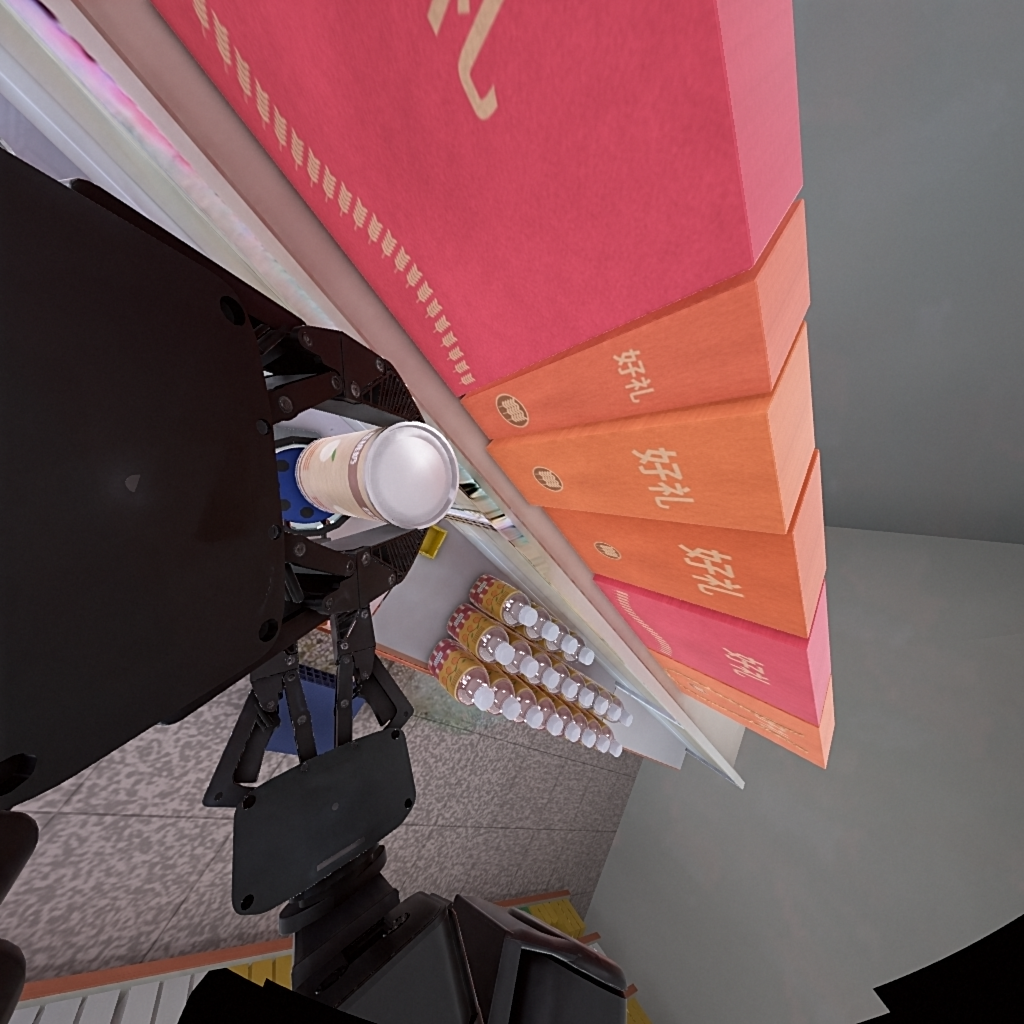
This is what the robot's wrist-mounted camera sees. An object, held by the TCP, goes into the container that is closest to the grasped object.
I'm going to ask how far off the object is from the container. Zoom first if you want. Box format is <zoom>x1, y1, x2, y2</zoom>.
<zoom>220, 370, 460, 610</zoom>
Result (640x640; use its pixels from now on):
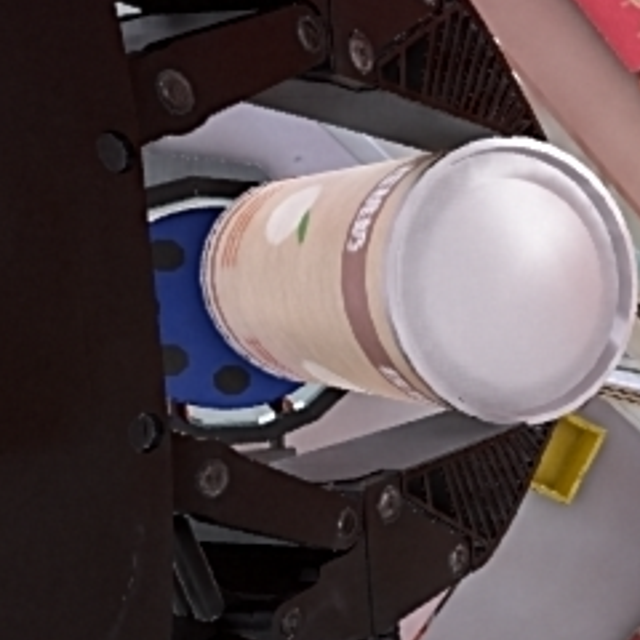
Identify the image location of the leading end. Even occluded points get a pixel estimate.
(321, 281)
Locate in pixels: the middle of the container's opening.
(229, 313)
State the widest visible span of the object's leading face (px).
223
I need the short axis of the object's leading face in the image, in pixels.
203
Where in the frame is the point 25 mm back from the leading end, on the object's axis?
(359, 281)
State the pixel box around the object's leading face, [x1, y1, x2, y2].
[201, 176, 420, 382]
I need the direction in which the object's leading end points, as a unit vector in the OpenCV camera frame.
[-0.78, -0.08, 0.62]
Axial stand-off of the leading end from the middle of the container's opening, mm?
Can't tell exactly from nearly end-on: roughly 0 to 30 mm. A look from the side would help.
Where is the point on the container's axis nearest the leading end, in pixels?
(231, 314)
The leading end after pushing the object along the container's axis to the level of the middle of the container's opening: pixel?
(317, 281)
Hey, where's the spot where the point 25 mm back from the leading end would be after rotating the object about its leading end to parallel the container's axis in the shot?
(336, 281)
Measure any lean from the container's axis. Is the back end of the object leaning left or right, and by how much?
Right, 14°
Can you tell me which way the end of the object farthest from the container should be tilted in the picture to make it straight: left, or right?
Left
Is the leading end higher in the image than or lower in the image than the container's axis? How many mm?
9.4 mm higher
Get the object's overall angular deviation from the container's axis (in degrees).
14
